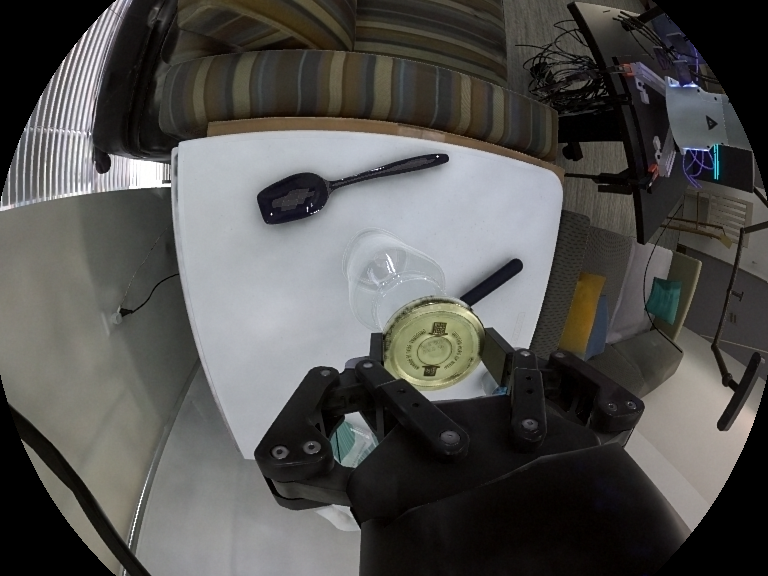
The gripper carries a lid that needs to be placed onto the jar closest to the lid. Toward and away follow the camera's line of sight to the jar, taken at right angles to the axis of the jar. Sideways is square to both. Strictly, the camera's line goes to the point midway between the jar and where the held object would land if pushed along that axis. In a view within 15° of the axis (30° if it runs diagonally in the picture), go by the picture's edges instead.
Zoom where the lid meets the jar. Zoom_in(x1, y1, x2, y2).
zoom_in(320, 220, 510, 410)
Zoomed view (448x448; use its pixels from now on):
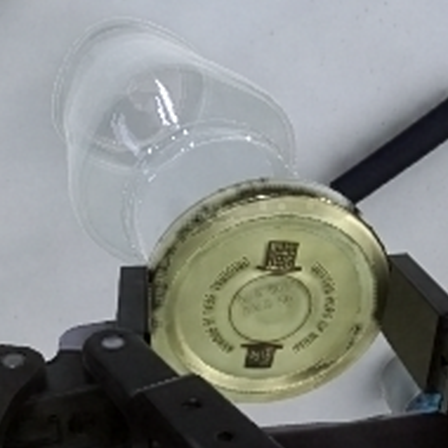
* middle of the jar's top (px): (221, 222)
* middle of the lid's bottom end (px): (264, 288)
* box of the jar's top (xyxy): [130, 135, 305, 301]
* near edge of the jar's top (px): (172, 154)
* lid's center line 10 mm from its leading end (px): (271, 310)
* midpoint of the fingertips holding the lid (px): (264, 284)
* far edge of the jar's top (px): (263, 281)
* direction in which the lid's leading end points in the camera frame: [-0.02, -0.37, 0.93]
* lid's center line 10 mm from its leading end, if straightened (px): (279, 308)
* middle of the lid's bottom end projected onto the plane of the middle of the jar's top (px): (218, 222)
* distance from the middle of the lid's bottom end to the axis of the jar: 1.0 mm
